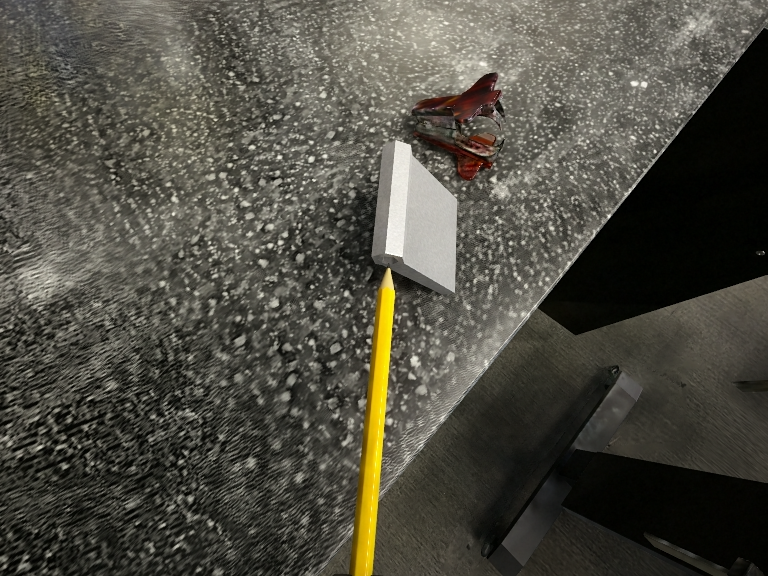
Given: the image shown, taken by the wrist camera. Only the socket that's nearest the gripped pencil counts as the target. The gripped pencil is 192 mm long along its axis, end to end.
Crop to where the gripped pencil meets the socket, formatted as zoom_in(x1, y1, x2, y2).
zoom_in(330, 230, 440, 340)
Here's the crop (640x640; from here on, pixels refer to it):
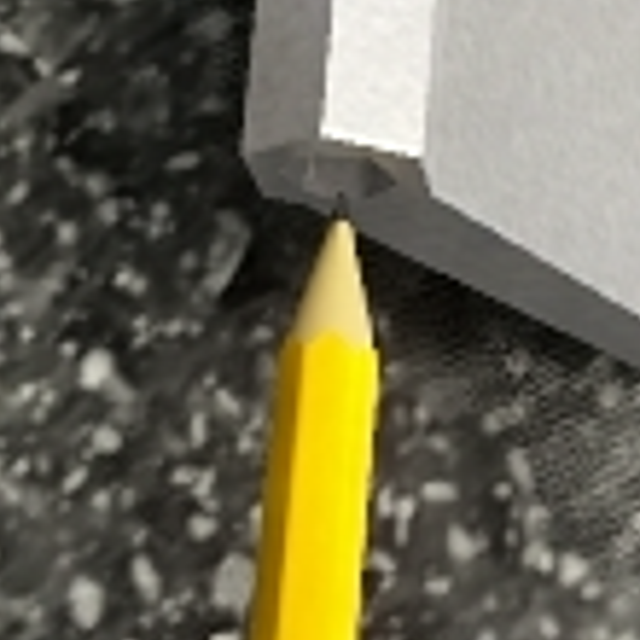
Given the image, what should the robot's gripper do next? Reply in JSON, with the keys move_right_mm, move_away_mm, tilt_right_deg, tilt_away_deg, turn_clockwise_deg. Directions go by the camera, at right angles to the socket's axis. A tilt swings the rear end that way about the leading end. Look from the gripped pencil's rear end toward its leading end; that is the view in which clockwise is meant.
{"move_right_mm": -0.4, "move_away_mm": -1.7, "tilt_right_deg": 0, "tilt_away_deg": 5, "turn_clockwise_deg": 0}
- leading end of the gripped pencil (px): (343, 191)
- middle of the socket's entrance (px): (338, 176)
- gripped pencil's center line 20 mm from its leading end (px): (321, 434)
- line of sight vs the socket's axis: 67 deg
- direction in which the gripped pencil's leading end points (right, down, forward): [0.09, -0.92, 0.39]
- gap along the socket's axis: 0.5 mm
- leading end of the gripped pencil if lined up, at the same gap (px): (338, 182)
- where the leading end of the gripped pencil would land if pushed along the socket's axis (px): (343, 185)
